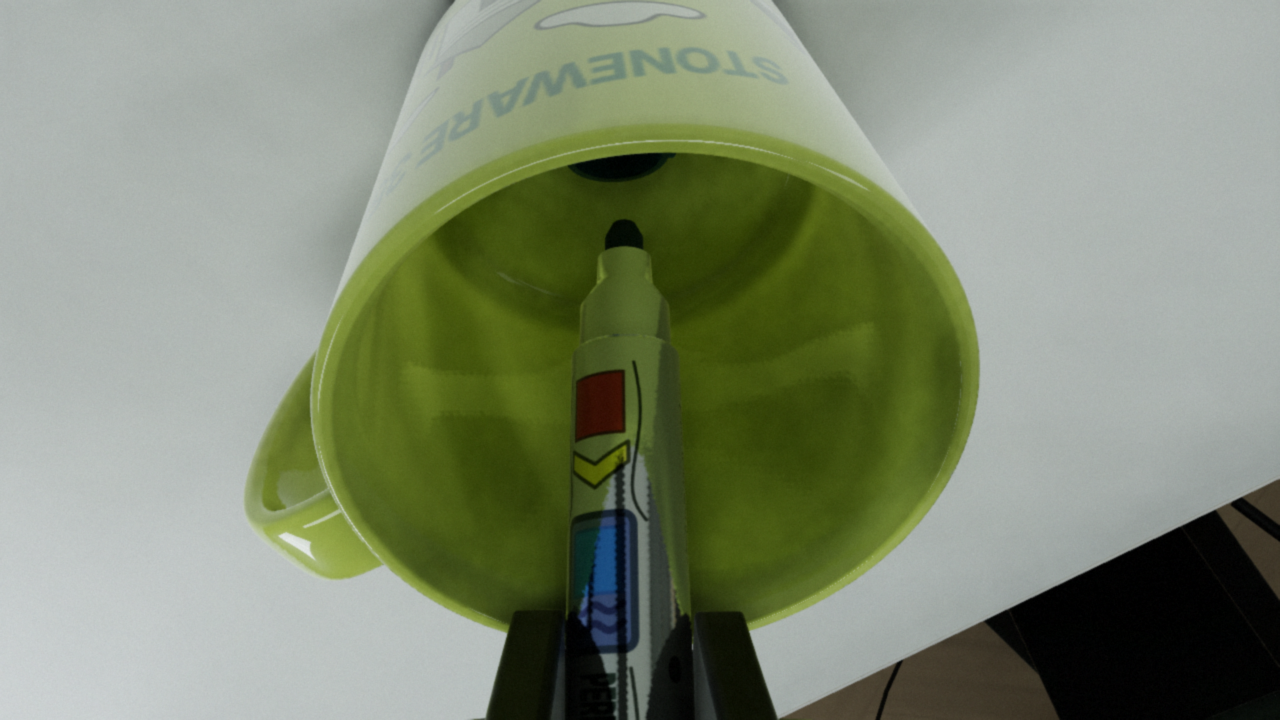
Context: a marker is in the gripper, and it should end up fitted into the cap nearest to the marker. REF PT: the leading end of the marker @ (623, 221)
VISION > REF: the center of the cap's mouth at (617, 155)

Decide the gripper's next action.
Tilt the marker's rear end 3.5° right and 3.6° to the far side, pivoting on its leading end. Shift the marker 3 mm to the near side. Then guide it straight in.

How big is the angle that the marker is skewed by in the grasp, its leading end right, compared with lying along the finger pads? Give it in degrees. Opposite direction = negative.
-0.4

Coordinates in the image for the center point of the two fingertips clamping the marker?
(629, 676)

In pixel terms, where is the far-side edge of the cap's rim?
(619, 178)

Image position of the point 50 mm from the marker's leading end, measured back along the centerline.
(627, 511)

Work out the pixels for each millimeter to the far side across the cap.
3.1

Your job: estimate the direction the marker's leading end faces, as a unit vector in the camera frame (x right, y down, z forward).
[-0.02, -0.92, 0.39]

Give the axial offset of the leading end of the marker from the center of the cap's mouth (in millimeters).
11 mm

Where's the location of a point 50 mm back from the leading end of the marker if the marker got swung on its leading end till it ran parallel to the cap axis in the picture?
(647, 515)

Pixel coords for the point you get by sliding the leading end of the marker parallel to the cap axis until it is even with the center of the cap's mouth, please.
(619, 166)

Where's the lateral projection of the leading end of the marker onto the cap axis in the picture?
(621, 212)
